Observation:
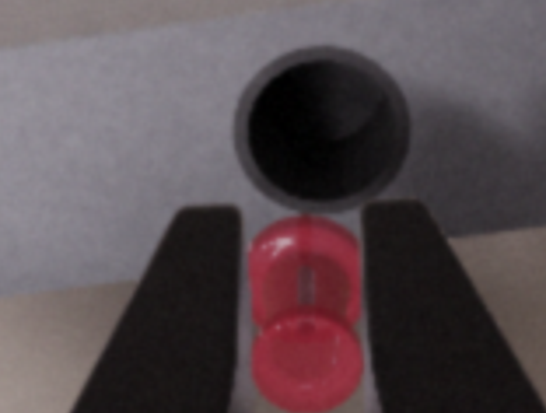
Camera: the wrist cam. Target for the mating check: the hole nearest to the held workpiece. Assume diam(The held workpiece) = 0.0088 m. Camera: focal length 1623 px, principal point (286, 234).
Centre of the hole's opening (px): (322, 132)
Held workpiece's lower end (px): (303, 208)
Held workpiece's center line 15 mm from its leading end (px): (305, 297)
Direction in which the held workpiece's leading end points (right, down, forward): [0.00, -0.40, 0.92]
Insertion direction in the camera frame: [-0.01, -0.39, 0.92]
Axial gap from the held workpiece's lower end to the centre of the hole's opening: 14.7 mm
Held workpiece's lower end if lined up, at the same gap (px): (327, 198)
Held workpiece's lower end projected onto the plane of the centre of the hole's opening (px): (300, 141)
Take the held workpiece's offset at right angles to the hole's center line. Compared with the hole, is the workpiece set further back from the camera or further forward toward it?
Further back
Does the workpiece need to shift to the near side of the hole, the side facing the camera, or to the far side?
near
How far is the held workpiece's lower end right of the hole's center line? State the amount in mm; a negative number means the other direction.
-1.8
